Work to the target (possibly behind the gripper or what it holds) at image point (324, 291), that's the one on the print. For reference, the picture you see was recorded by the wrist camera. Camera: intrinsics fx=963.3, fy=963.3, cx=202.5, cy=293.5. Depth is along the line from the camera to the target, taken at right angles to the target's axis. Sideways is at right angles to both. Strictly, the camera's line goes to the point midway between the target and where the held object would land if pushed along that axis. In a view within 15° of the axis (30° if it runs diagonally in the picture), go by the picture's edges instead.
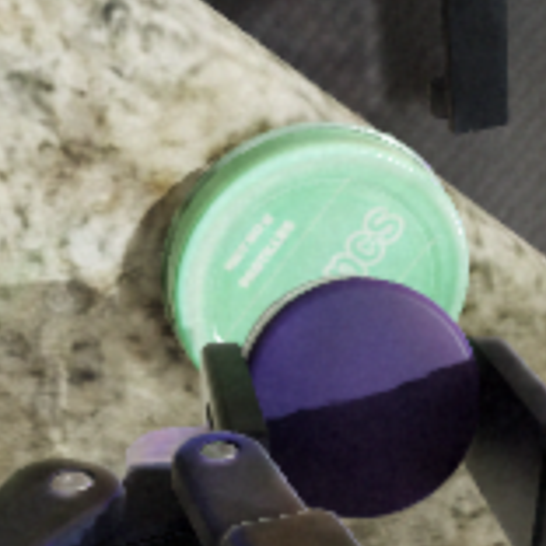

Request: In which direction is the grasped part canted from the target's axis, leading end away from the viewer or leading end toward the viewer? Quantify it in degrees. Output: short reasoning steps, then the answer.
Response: If it were straight, the grasped part would be seen about 35° from end-on
It's seen about 14° from end-on
Its rear end leans 35 - 14 = 21° toward the viewer, so its leading end points away from the viewer
Answer: Away, 21°
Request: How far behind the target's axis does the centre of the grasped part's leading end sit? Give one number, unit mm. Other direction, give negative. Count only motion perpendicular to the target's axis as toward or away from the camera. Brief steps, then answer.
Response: Leading end at (345, 387), target at (324, 291)
Gap along the axis ≈ 51.6 mm
Pushed straight on, it lands at (282, 271)
Its miss has a component of 38.3 px toward the viewer
Scale that way ≈ 3.9 px/mm
Offset = 38.3 / 3.9 = 9.8 mm
Answer: -9.8
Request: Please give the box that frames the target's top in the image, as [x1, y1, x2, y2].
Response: [173, 143, 470, 421]
